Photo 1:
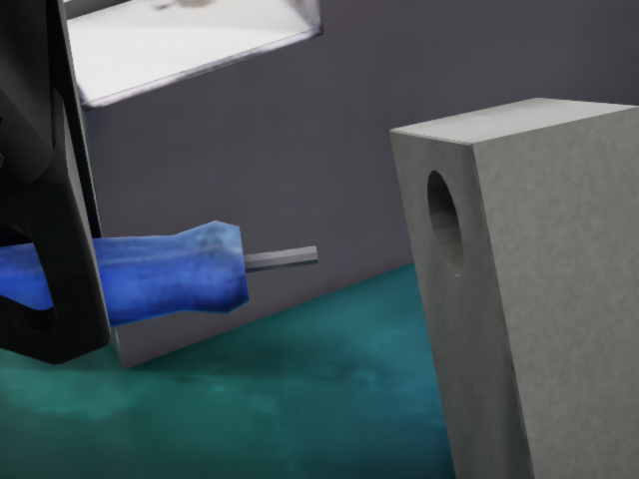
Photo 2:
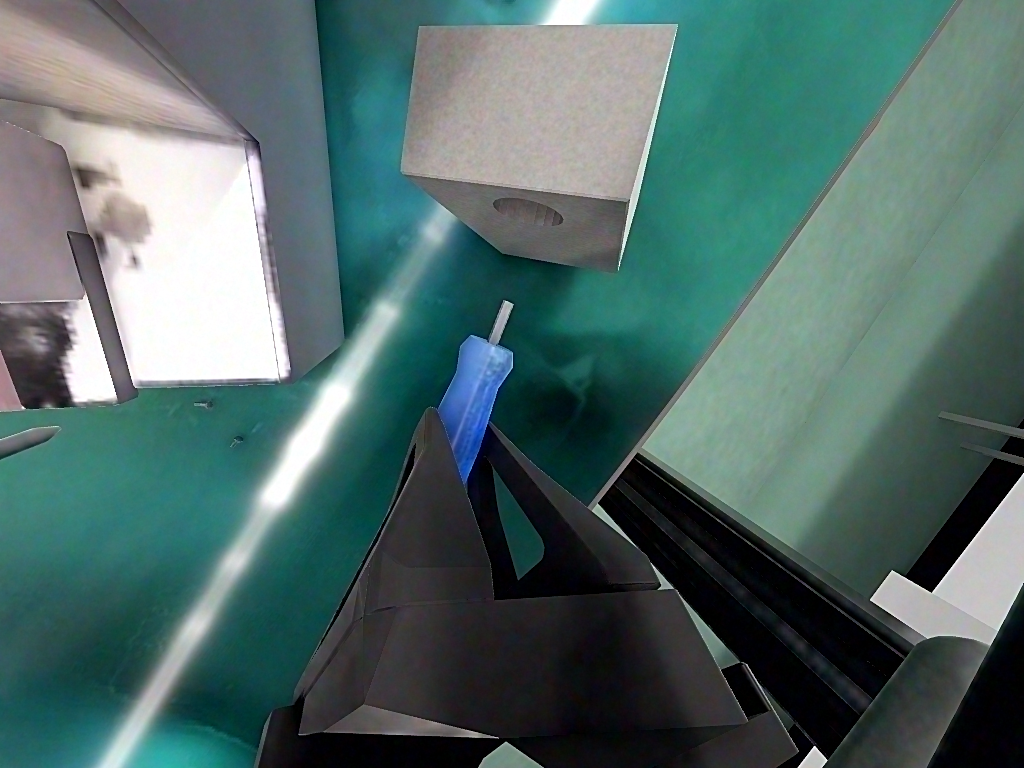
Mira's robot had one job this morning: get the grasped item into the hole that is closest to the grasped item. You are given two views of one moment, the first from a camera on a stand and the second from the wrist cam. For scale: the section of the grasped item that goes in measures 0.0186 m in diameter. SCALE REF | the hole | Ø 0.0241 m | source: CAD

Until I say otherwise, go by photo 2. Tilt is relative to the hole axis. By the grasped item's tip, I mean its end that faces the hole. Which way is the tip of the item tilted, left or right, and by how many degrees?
Right, 10 degrees
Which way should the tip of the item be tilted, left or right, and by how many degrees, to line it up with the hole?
Left, 10 degrees
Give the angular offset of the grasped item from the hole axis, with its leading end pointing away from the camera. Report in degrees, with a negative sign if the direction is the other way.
1
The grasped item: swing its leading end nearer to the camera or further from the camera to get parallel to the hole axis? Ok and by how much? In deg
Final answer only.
nearer, 1°
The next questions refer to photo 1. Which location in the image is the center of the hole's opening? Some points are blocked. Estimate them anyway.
(444,223)
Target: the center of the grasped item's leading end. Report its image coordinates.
(316,254)
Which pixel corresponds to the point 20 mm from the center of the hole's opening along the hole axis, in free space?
(358,243)
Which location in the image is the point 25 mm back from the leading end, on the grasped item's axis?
(203,269)
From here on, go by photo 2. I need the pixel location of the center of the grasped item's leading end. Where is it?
(508,302)
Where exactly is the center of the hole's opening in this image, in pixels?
(528,213)
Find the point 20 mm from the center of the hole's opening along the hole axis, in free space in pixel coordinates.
(515,274)
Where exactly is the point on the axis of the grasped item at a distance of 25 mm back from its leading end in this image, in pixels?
(483,366)
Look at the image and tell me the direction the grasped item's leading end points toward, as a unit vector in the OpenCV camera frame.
[0.38, -0.91, -0.18]
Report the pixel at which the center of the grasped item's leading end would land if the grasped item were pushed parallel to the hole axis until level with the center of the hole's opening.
(527,213)
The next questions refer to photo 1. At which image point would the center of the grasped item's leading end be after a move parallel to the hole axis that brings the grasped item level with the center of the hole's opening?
(444,225)
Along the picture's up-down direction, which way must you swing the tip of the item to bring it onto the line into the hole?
Upward
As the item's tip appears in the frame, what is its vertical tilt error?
Tip tilted down
